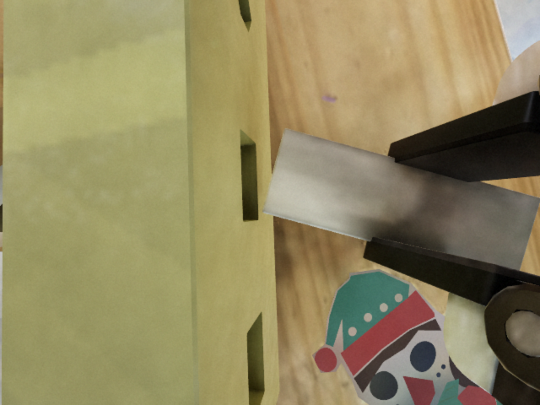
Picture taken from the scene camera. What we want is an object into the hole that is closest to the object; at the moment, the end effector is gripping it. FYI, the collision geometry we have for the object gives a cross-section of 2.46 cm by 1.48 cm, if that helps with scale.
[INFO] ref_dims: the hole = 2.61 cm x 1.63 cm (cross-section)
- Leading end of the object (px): x=272, y=172
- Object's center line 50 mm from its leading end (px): x=428, y=214
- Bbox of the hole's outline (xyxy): [239, 128, 258, 222]
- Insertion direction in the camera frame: [-0.97, 0.05, 0.22]
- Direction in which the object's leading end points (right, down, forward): [-0.97, -0.26, -0.01]
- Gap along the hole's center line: 6.8 mm
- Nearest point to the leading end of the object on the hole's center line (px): x=271, y=177
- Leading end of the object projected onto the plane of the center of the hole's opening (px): x=251, y=174
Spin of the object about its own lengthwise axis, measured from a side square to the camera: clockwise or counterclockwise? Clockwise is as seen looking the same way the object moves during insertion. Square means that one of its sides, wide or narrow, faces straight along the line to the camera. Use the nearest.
Clockwise
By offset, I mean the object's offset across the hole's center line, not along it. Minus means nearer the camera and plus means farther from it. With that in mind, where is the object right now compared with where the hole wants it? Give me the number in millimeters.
+1.7 mm
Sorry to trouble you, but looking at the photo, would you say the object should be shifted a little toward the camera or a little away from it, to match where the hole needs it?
toward
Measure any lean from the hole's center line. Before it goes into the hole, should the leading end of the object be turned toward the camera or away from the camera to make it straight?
away
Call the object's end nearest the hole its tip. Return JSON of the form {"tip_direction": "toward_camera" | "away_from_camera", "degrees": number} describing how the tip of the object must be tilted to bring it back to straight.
{"tip_direction": "away_from_camera", "degrees": 11}
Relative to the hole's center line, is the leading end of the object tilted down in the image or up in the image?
Up
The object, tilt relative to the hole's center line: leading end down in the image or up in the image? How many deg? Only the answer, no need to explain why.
Up, 19°
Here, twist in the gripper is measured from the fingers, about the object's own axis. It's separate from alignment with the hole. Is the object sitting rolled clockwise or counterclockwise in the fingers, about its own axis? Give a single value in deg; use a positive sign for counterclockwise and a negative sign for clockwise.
+4
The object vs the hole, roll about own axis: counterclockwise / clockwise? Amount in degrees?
Counterclockwise, 2°
